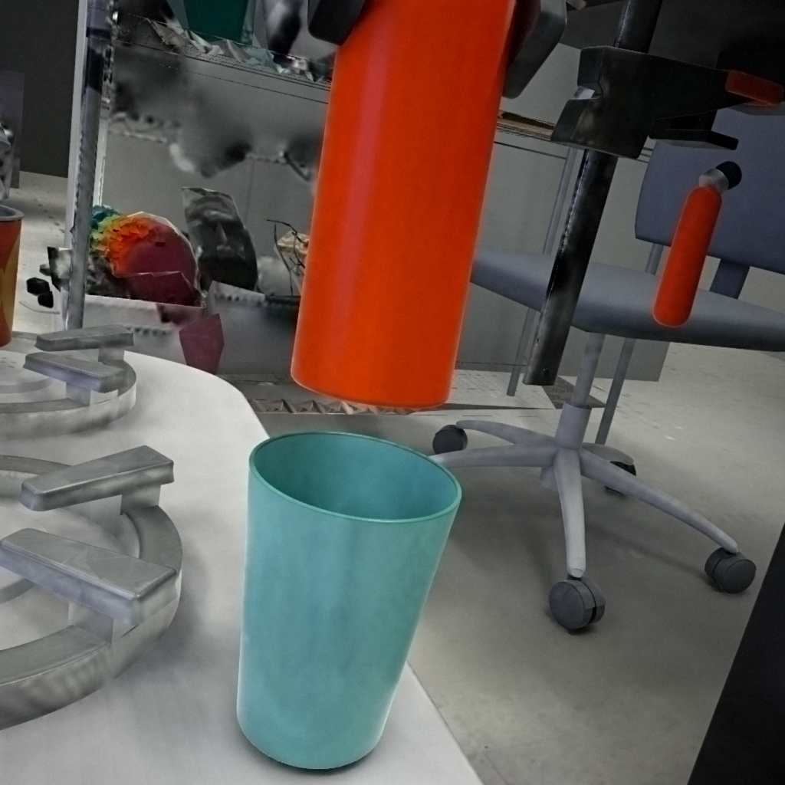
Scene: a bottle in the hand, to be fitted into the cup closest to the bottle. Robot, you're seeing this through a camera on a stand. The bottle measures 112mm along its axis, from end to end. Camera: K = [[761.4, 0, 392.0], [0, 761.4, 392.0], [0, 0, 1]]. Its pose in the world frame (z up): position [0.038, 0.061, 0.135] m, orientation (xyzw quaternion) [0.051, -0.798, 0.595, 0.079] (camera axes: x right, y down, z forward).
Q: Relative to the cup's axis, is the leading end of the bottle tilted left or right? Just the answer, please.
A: Right
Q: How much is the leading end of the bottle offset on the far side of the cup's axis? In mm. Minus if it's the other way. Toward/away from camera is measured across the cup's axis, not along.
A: 0
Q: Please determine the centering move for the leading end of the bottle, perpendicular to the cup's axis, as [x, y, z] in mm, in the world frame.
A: [-0.7, -0.4, 0.0]
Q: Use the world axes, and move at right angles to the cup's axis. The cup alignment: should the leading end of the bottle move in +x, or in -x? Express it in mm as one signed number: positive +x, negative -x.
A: -1
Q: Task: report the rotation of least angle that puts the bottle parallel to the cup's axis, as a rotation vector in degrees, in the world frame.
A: [-4, -2, 0]
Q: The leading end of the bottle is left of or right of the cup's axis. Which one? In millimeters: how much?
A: Left, 1 mm
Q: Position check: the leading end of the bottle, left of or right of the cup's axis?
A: Left
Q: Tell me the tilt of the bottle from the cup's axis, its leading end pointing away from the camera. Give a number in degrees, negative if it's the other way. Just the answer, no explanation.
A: -4
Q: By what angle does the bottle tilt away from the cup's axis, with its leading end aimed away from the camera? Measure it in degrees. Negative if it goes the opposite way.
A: -4
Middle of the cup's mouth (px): (357, 470)
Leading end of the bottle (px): (369, 387)
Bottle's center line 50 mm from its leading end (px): (406, 152)
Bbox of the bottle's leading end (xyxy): [290, 368, 448, 410]
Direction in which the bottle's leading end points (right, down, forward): [-0.16, 0.96, 0.21]
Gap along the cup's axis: 20 mm
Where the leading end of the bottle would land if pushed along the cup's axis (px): (353, 471)
